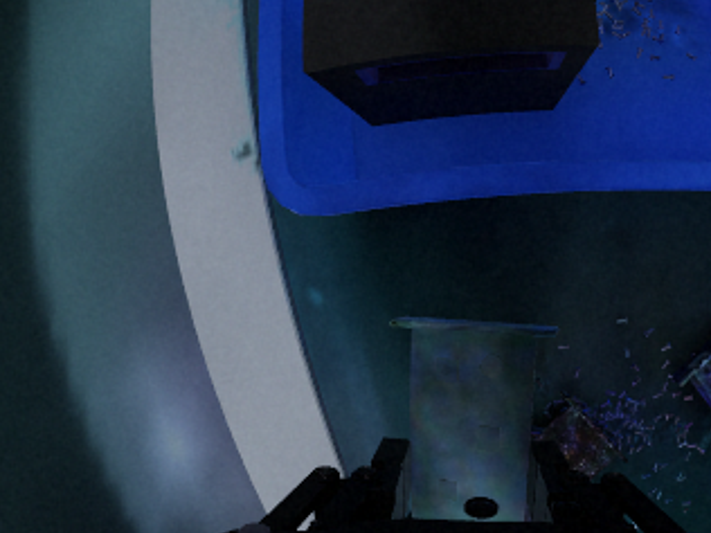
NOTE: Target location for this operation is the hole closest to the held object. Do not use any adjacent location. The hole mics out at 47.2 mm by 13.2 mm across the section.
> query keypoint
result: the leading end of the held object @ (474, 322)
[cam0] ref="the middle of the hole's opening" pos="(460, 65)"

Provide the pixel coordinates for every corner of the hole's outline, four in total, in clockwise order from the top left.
(366, 69), (554, 52), (547, 68), (377, 83)
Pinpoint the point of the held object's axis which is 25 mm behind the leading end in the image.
(471, 411)
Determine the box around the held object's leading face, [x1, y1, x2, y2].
[389, 316, 559, 330]
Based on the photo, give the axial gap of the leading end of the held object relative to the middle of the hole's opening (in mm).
70
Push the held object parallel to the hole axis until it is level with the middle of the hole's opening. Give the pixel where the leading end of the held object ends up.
(453, 66)
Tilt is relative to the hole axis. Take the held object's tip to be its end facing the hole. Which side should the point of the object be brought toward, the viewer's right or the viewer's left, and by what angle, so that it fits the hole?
The viewer's left, 8°
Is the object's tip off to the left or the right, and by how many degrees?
The right, 8°
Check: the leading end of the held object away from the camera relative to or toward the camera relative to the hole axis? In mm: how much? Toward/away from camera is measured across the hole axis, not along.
1 mm away
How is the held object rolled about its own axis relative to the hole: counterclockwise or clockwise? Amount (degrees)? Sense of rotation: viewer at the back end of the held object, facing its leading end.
12° counterclockwise
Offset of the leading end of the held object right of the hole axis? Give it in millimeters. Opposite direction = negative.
-2
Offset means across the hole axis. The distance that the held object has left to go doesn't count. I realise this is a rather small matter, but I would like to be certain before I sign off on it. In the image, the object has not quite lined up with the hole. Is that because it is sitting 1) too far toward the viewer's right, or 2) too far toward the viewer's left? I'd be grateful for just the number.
2
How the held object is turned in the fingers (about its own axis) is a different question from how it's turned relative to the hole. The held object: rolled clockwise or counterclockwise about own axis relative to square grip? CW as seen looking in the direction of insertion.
Counterclockwise
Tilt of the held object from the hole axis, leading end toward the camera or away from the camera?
Away
